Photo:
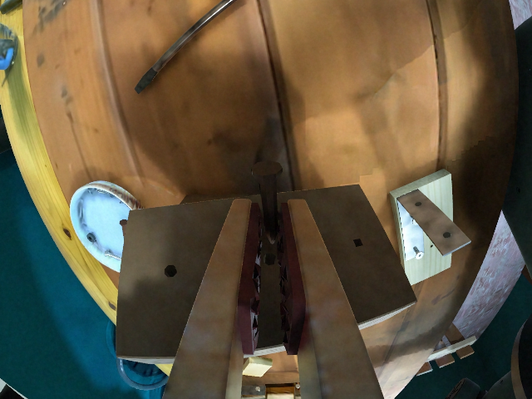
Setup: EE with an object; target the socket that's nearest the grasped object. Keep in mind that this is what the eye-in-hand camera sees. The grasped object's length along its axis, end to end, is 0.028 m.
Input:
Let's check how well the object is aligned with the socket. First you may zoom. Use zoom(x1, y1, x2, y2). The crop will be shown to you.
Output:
zoom(190, 170, 330, 310)
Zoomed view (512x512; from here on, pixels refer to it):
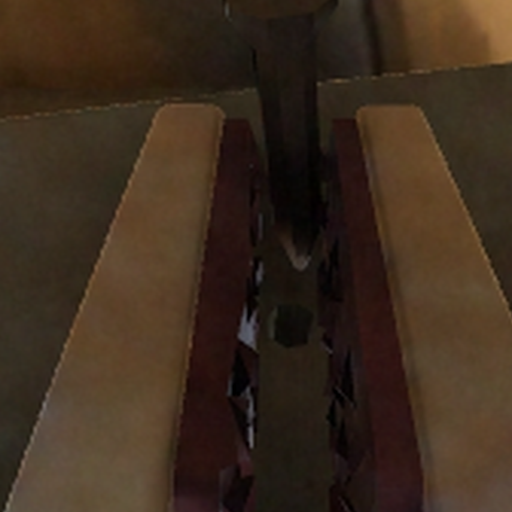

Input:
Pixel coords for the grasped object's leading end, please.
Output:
[300, 266]

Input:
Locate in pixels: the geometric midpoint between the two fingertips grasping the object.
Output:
[289, 205]

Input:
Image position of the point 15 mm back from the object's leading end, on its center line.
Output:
[290, 132]

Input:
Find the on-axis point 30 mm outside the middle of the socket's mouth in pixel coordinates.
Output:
[317, 139]

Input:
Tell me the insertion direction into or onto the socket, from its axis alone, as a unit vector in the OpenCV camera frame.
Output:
[-0.05, 0.65, 0.76]

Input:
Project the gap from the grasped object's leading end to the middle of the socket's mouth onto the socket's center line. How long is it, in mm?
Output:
11.8 mm

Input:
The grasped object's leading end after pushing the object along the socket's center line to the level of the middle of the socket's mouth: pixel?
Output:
[292, 325]

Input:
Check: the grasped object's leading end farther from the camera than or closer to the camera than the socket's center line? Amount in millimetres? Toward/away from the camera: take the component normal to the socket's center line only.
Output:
0.0 mm

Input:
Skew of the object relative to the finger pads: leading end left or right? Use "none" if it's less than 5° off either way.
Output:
none

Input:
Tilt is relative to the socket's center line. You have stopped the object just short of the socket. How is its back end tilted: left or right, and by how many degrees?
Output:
Left, 9°

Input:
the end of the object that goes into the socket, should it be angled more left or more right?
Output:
left

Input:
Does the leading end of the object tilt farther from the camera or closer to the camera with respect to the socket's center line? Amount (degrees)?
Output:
13° closer

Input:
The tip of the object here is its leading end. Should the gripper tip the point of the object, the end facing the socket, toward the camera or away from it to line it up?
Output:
Away from it
